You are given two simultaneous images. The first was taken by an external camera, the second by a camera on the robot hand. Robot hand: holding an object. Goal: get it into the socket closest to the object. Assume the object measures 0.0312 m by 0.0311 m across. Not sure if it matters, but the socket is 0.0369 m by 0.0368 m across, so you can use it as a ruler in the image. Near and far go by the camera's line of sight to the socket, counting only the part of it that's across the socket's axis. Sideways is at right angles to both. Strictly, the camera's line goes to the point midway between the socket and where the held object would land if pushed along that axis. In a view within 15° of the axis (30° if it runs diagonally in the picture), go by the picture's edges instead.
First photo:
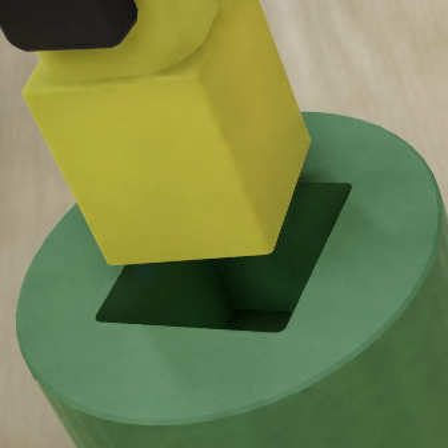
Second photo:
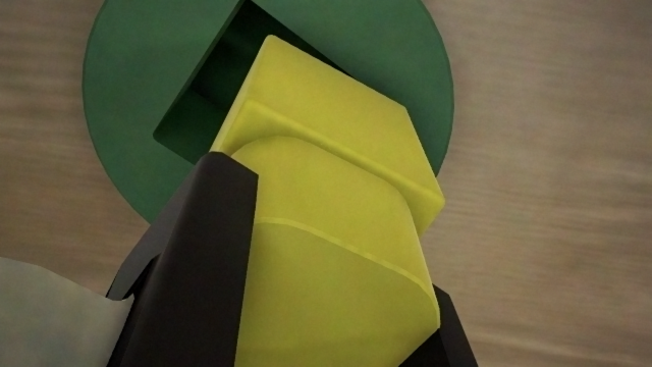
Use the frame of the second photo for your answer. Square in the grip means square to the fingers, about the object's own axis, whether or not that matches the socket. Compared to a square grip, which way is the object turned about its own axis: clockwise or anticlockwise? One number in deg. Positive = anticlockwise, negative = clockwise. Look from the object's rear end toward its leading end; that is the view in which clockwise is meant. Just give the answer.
7.9
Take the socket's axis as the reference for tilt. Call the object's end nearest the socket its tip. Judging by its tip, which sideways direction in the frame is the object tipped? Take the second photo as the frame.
Left
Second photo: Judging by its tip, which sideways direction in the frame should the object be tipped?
Right
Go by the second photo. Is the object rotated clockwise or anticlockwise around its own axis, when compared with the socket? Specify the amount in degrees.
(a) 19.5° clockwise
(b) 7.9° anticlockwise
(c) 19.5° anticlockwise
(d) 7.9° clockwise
b
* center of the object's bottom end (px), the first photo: (211, 201)
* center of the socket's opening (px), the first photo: (225, 251)
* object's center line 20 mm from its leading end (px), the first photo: (173, 112)
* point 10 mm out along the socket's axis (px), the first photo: (207, 209)
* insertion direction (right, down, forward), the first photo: [0.23, 0.72, 0.65]
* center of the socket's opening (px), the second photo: (268, 121)
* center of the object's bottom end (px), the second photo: (303, 137)
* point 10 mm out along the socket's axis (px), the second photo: (263, 140)
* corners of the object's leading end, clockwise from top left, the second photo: (268, 31), (408, 108), (332, 225), (202, 164)
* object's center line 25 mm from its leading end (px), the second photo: (300, 196)
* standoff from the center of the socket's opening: 5.5 mm
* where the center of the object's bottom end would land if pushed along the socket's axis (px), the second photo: (304, 126)
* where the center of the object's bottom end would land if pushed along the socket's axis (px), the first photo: (221, 224)
